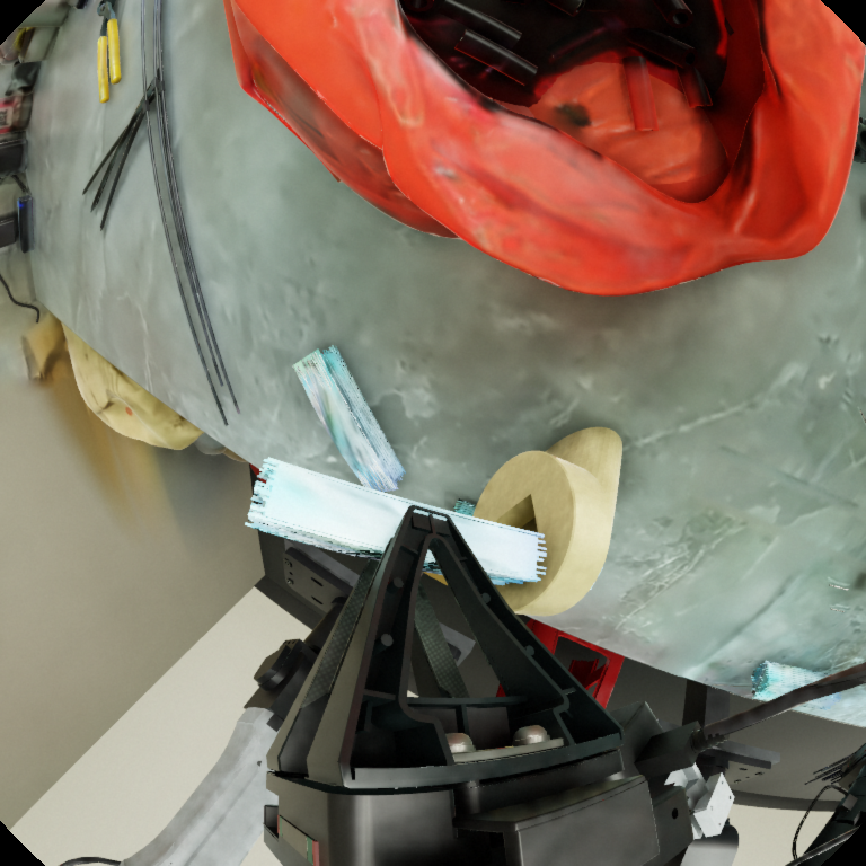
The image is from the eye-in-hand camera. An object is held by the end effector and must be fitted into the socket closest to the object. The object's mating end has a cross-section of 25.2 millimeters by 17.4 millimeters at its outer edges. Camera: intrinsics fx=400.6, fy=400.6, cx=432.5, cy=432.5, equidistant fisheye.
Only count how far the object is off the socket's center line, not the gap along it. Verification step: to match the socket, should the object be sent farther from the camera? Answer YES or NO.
YES

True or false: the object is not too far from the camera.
True

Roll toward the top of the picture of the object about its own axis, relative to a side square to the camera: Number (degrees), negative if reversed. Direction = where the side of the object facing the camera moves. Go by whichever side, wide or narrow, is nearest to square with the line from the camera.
+13

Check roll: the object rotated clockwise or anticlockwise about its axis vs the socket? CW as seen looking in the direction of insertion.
Clockwise

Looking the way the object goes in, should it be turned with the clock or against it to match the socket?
Against it

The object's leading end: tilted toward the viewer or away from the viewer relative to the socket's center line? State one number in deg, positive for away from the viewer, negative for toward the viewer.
0

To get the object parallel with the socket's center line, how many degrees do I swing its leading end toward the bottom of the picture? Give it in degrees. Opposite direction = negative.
+1

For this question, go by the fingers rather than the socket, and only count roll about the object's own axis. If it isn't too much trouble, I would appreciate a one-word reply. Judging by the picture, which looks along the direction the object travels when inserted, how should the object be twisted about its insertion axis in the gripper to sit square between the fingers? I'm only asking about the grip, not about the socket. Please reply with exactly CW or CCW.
CCW

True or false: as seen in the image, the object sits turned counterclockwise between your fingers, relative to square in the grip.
False

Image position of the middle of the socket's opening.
[512, 529]

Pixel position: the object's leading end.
[523, 562]

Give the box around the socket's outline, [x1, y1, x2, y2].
[490, 493, 539, 563]

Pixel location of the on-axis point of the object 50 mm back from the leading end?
[404, 536]

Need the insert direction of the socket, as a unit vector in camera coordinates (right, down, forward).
[0.87, 0.33, 0.38]

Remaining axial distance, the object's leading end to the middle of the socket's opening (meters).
0.0013 m

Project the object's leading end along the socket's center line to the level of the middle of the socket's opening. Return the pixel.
[526, 562]

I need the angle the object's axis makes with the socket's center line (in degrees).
1°
